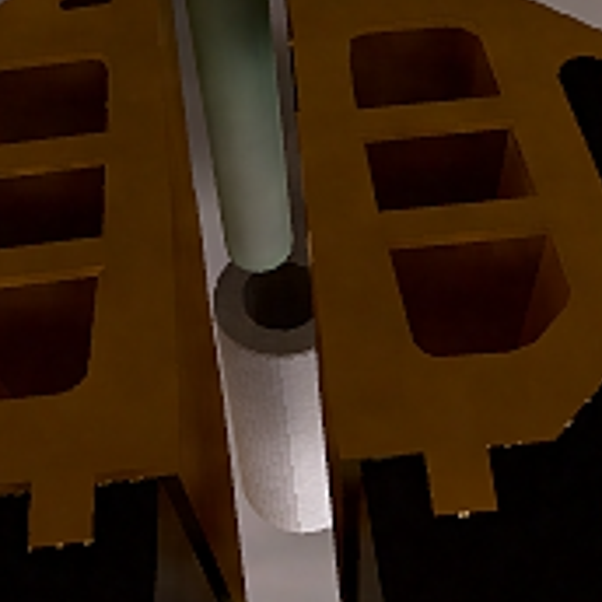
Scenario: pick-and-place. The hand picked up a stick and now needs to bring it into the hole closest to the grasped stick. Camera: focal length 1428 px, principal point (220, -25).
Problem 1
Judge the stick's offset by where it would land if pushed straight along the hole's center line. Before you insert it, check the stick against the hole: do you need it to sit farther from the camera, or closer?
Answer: Farther
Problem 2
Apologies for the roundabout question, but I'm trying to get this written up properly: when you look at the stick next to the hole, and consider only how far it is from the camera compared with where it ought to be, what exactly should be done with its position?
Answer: Move it farther from the camera
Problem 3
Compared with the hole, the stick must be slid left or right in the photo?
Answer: Right
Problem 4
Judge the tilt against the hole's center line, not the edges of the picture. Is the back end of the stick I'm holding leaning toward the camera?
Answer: Yes.
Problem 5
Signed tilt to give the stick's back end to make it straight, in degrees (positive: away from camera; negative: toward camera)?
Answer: +6°
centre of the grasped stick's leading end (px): (258, 242)
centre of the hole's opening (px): (282, 295)
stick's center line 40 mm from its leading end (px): (230, 25)
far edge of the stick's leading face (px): (255, 213)
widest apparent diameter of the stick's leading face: 67 px
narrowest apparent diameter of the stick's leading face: 57 px
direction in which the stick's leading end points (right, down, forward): [0.09, 0.67, 0.74]
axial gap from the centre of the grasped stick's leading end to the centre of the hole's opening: 13.5 mm
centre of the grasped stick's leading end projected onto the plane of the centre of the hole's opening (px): (267, 309)
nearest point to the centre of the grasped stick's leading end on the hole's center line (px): (275, 228)
